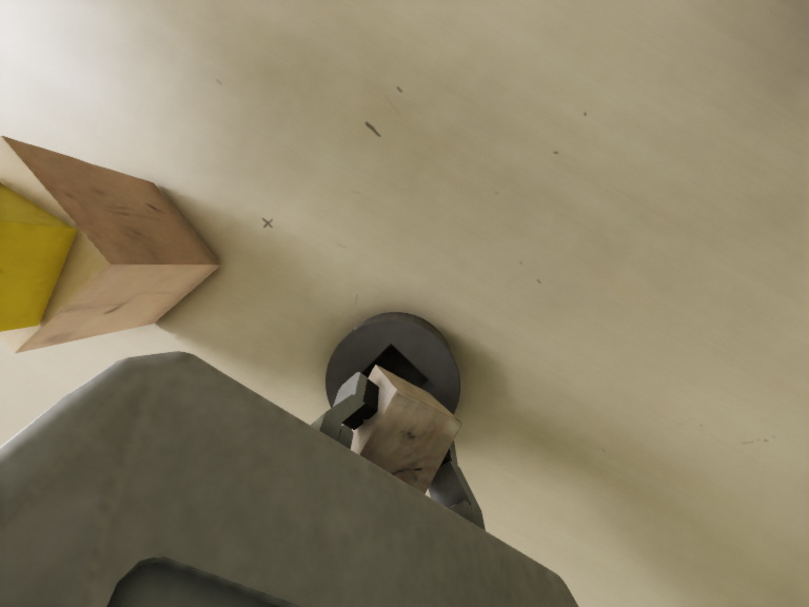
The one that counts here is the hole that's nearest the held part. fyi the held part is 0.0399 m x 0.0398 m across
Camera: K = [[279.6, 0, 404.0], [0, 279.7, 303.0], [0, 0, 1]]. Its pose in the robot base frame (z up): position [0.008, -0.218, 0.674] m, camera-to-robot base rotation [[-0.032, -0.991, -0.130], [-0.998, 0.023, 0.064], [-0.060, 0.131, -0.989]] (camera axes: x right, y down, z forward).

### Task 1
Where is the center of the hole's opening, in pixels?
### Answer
(391, 386)
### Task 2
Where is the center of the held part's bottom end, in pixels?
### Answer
(385, 409)
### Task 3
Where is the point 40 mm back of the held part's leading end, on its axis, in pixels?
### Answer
(409, 446)
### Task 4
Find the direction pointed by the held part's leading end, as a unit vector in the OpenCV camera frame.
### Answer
[-0.33, -0.07, 0.94]
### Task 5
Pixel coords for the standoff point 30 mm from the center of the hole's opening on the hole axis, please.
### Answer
(386, 408)
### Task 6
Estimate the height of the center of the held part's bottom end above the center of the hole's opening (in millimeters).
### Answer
29.6 mm
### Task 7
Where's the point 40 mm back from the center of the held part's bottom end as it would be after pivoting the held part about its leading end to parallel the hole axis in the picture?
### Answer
(374, 454)
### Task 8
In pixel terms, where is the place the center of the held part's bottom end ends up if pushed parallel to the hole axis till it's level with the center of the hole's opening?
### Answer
(391, 387)
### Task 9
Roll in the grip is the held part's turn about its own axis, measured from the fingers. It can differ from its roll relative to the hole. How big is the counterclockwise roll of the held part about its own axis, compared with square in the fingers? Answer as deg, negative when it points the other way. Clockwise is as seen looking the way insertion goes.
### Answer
8
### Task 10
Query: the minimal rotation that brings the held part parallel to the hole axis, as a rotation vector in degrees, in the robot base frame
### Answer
[-23, -3, 0]
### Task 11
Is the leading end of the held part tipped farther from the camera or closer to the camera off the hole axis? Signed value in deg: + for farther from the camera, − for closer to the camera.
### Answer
9
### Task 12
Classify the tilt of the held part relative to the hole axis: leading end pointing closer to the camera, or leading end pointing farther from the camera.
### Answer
Farther
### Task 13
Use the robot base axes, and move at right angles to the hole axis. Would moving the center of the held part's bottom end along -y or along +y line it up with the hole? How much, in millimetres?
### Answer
-y, 0.4 mm
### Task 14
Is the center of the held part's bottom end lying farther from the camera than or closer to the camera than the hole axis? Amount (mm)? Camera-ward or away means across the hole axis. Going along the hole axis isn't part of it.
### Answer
Farther, 0.7 mm
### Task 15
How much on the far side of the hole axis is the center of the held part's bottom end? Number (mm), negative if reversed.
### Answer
0.7
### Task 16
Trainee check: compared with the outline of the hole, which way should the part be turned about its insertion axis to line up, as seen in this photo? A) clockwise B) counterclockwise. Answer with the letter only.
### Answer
A
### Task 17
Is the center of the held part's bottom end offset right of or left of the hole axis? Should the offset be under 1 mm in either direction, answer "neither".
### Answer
neither
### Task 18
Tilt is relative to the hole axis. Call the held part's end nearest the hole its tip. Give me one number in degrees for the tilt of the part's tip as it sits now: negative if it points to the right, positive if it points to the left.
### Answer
+21°
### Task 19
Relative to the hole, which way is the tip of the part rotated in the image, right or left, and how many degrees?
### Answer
Left, 21 degrees
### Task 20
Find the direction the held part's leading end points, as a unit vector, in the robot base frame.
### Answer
[-0.04, 0.39, -0.92]
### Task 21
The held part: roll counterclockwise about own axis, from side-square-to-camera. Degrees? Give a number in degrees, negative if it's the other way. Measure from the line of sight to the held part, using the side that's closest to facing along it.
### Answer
28
